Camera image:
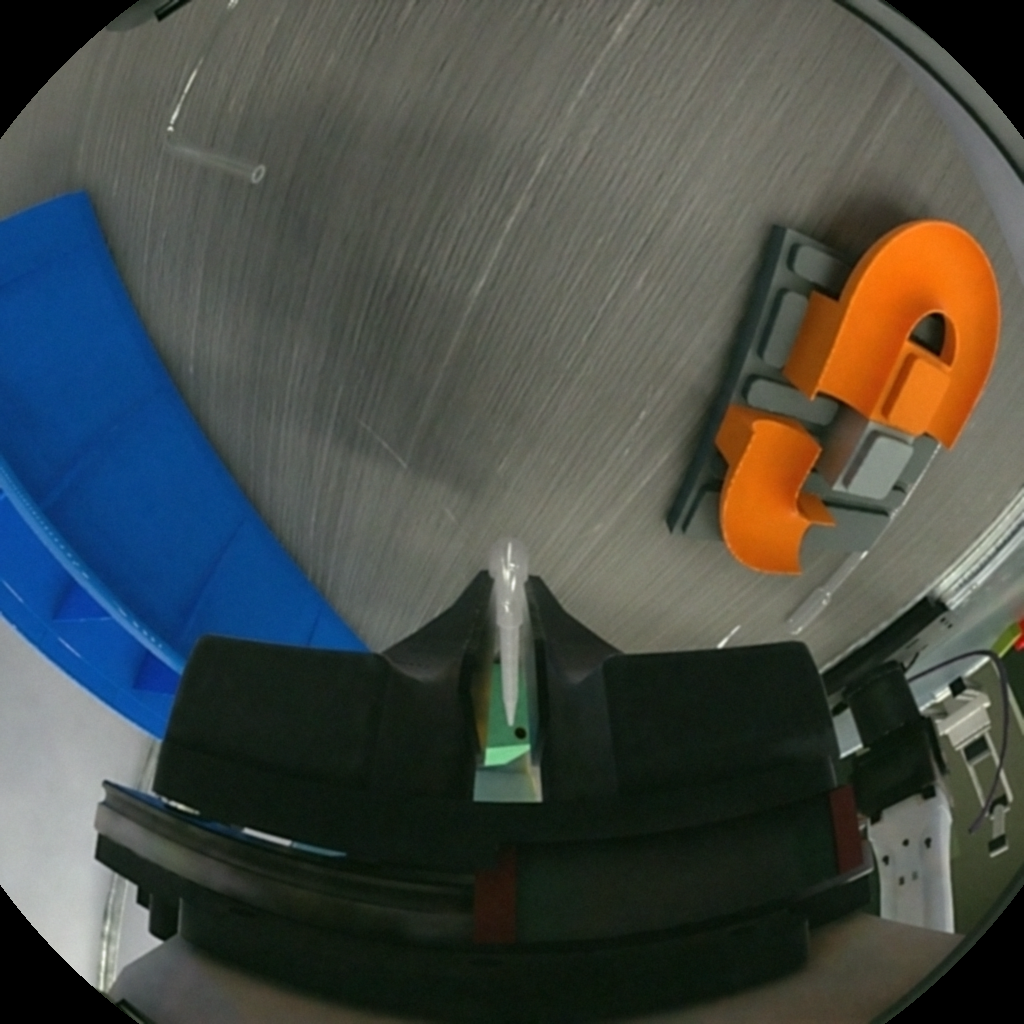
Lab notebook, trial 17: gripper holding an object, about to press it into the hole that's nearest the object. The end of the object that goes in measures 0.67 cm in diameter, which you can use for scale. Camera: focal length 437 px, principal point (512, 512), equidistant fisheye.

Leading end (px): (510, 723)
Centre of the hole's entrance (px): (520, 733)
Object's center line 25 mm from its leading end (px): (510, 708)
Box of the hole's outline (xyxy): [514, 727, 526, 739]
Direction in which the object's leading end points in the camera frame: [0.00, 0.73, 0.68]
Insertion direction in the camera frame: [-0.41, 0.68, 0.61]
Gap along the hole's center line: 2.4 mm
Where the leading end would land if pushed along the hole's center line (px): (509, 724)
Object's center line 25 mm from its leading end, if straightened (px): (529, 709)
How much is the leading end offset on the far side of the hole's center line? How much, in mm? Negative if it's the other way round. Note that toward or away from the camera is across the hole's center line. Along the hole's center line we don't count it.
-2.8
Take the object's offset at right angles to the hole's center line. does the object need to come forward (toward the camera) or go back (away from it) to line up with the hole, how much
back, 2.8 mm
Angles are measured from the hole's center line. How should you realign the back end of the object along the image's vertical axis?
Tilt it down
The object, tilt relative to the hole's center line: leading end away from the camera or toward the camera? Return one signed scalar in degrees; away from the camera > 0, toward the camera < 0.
19.5
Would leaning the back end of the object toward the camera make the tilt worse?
Yes
